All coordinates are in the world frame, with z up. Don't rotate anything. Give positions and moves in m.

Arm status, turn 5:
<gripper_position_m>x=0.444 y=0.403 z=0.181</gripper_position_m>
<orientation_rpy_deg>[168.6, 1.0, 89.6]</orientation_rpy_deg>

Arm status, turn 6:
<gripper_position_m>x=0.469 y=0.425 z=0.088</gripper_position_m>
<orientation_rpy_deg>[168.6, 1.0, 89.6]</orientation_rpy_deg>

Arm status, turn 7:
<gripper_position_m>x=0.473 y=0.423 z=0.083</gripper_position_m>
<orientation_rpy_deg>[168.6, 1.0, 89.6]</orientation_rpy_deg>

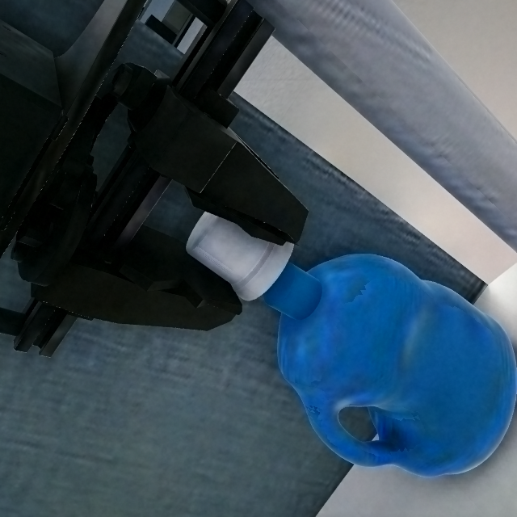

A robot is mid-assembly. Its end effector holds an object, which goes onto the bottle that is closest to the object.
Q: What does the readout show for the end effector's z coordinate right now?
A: 0.083
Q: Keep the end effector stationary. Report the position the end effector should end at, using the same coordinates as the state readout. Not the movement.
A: x=0.473 y=0.423 z=0.083
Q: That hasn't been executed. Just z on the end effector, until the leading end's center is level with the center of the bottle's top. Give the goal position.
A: x=0.473 y=0.423 z=0.074
